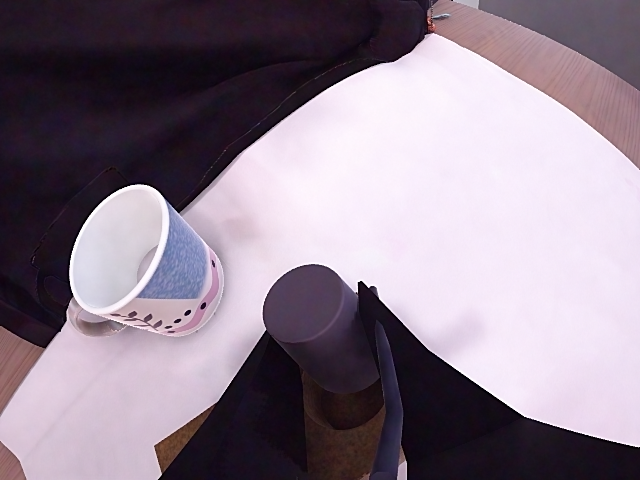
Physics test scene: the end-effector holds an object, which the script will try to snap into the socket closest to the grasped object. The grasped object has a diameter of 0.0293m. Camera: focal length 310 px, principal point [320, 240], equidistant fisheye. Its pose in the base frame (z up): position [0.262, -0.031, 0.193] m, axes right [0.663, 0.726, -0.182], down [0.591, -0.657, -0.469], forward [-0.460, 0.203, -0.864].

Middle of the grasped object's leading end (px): [347, 350]
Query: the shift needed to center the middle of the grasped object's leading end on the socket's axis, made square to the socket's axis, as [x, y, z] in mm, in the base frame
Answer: [2.7, -9.1, 0.9]
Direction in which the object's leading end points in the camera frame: [0.38, 0.61, 0.69]
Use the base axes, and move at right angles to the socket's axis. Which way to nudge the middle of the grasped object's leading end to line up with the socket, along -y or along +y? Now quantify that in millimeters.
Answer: -y, 9.1 mm
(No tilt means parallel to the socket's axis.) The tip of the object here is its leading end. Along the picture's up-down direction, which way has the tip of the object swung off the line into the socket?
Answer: Upward
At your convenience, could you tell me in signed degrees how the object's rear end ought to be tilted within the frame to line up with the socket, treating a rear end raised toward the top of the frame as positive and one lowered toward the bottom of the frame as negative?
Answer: +2°
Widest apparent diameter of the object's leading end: 90 px
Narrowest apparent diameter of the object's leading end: 79 px
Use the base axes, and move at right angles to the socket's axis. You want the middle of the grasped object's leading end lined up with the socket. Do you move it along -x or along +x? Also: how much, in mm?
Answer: +x, 2.7 mm
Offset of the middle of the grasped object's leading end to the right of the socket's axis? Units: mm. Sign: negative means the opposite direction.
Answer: 5.4
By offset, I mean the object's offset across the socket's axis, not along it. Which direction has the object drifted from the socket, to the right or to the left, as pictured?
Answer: It has drifted to the right.
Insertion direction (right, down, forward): [0.39, 0.63, 0.67]
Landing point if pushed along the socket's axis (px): [356, 360]
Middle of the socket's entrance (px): [342, 383]
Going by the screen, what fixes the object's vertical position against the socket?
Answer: Bring it lower
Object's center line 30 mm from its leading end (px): [308, 309]
